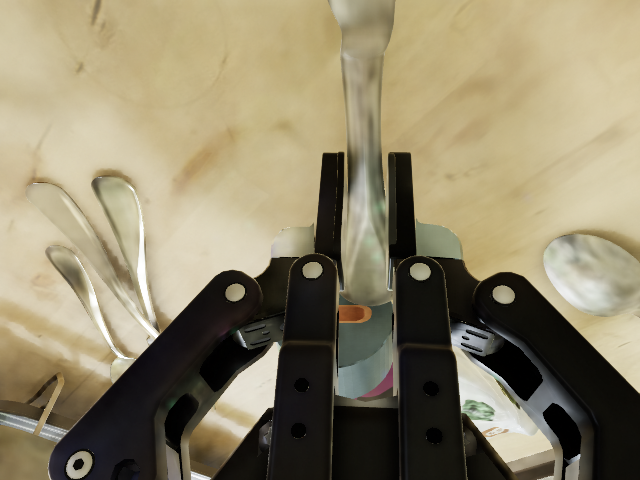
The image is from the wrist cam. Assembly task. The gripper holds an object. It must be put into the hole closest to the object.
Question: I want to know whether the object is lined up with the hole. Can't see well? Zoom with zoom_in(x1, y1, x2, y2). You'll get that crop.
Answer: zoom_in(240, 110, 510, 380)
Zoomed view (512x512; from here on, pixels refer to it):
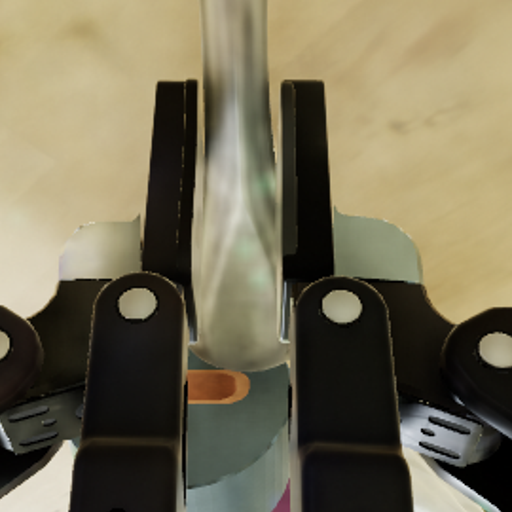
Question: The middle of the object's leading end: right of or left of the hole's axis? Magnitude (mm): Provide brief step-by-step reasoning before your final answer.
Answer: Leading end at (246, 367), hole at (175, 386)
Gap along the axis ≈ 8.8 mm
Pushed straight in, it lands at (247, 390)
Its miss has a component of 71.6 px right
Scale that way ≈ 4.26 px/mm
Offset = 71.6 / 4.26 = 16.8 mm
Final answer: Right, 16.8 mm
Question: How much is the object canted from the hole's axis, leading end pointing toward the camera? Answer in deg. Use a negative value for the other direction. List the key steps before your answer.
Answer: If it were straight, the object would be seen about 39° from end-on
It's seen about 33° from end-on
Its tail end leans 39 - 33 = 6° toward the camera, so its leading end points away from the camera
Final answer: -6
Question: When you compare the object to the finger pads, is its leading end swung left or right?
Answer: Right
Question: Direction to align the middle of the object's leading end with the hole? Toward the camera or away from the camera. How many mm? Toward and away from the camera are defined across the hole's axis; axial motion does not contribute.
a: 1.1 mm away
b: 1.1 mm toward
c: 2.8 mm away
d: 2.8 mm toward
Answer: c
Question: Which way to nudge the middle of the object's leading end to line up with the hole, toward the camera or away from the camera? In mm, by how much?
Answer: Away, 2.8 mm
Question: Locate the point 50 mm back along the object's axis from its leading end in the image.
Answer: (241, 220)
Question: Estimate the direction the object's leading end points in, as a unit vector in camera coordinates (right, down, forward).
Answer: [0.10, 0.64, 0.76]
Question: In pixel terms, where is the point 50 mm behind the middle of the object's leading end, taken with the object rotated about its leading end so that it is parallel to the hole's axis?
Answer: (240, 202)
